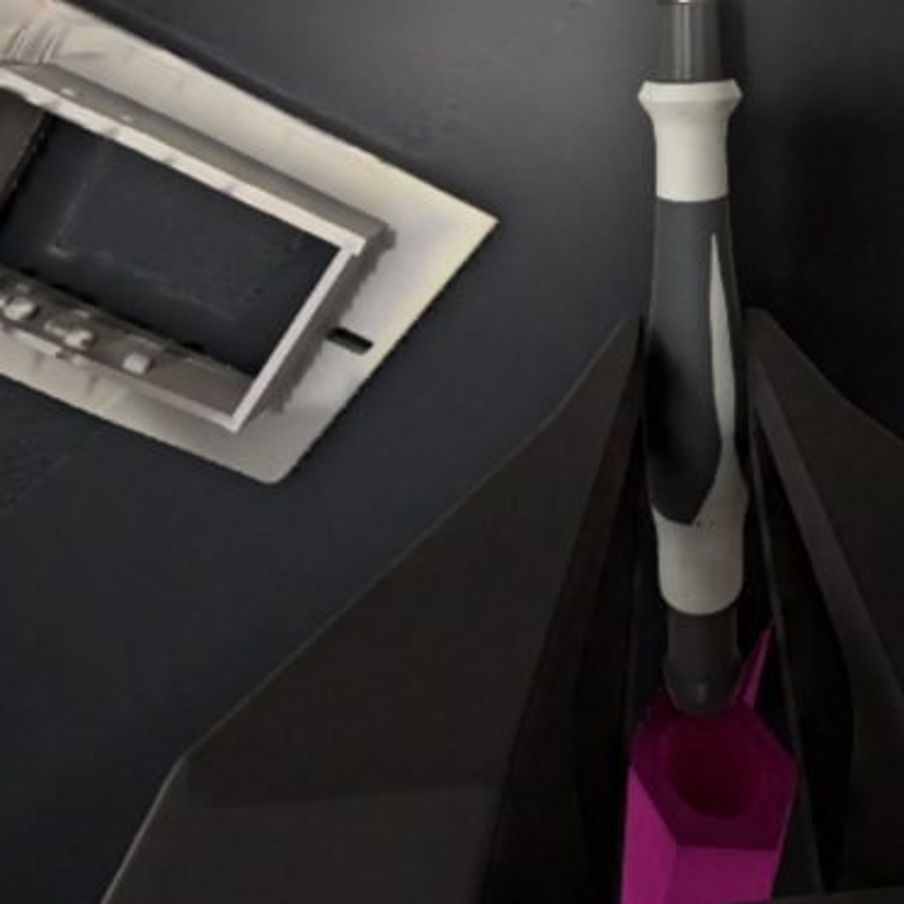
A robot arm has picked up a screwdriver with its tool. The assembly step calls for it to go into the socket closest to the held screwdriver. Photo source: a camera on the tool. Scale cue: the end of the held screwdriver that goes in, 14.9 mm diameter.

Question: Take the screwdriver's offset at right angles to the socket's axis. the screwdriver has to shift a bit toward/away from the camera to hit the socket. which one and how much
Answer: toward, 6.4 mm

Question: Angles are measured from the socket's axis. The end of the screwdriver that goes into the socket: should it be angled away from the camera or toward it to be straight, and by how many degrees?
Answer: Toward the camera, 8.7°

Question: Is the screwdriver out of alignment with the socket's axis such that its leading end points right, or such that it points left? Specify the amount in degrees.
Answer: right, 13.0°

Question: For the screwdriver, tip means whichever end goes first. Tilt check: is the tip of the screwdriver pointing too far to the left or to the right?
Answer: right

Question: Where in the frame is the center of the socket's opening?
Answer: (713, 760)

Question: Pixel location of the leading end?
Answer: (703, 682)

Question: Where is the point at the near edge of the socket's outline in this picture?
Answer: (701, 814)

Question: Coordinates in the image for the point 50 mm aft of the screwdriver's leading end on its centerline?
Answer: (696, 397)

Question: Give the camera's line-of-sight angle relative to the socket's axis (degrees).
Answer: 47.9°

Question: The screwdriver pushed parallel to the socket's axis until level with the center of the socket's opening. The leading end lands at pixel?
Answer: (695, 716)

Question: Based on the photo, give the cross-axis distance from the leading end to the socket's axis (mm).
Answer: 7.7 mm

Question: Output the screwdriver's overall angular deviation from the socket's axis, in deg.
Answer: 15.5°
